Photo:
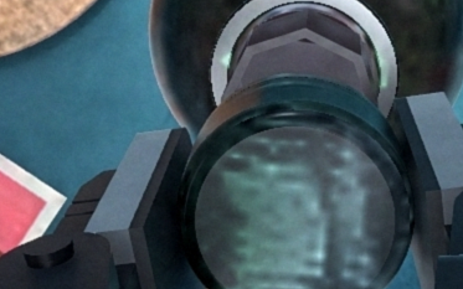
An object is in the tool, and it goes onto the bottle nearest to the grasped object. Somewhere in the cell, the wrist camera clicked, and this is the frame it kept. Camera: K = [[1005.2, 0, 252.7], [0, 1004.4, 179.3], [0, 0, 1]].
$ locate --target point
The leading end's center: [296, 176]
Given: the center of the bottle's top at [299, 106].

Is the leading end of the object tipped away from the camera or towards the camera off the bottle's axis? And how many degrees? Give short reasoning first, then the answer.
Leading end at [296, 176]
10 mm back along its center line: [295, 199]
If it were straight, that would be at [293, 203]
The difference has a component of 4.3 px towards the camera
At about 7.25 px/mm, that's 4.3 / 7.25 = 0.6 mm
Its tail end leans asin(0.6 / 10) = 3° that way, so its leading end points away from the camera
Answer: 3 deg away
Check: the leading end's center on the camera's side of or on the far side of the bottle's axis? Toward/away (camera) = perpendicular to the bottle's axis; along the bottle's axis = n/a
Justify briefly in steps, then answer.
Leading end at [296, 176], bottle at [299, 106]
Gap along the axis ≈ 17.9 mm
Pushed straight on, it lands at [301, 135]
Its miss has a component of 29.0 px away from the camera
Scale that way ≈ 6.25 px/mm
Offset = 29.0 / 6.25 = 4.6 mm
Answer: far side
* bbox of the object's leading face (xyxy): [191, 72, 403, 274]
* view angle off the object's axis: 17 deg
